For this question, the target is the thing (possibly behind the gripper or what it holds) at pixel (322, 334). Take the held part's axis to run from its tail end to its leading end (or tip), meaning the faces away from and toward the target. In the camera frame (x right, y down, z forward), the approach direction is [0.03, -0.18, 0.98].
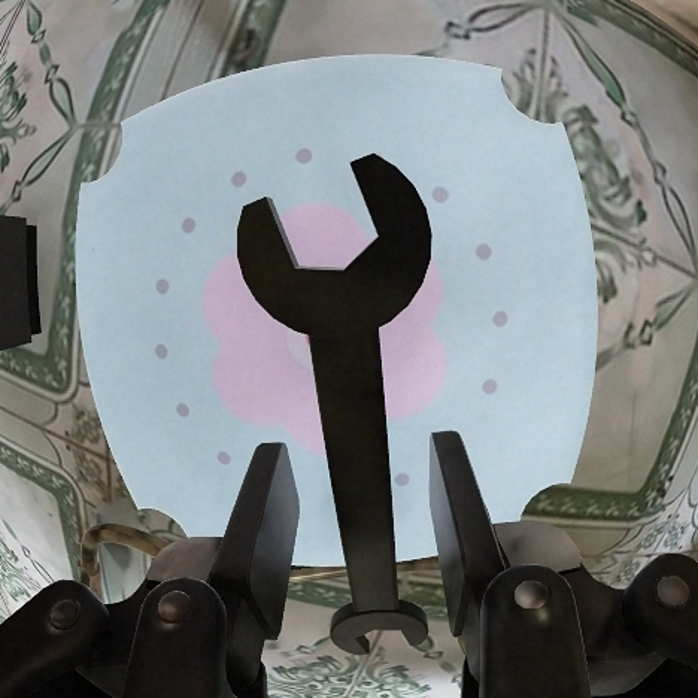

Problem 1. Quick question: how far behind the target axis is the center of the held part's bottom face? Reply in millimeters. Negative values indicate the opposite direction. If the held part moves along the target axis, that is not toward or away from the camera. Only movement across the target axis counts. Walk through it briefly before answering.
Leading end at (367, 491), target at (322, 334)
Gap along the axis ≈ 49.4 mm
Pushed straight on, it lands at (366, 416)
Its miss has a component of 72.2 px away from the viewer
Scale that way ≈ 2.85 px/mm
Offset = 72.2 / 2.85 = 25.3 mm
So: +25.3
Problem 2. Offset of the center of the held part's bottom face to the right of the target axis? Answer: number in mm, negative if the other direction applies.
+19.8
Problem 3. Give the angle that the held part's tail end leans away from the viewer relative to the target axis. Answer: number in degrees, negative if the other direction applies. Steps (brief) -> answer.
Leading end at (367, 491)
10 mm back along its center line: (367, 520)
If it were straight, that would be at (367, 516)
The difference has a component of 4.4 px away from the viewer
At about 3.83 px/mm, that's 4.4 / 3.83 = 1.1 mm
Its tail end leans asin(1.1 / 10) = 6° that way, so its leading end points toward the viewer
So: +6
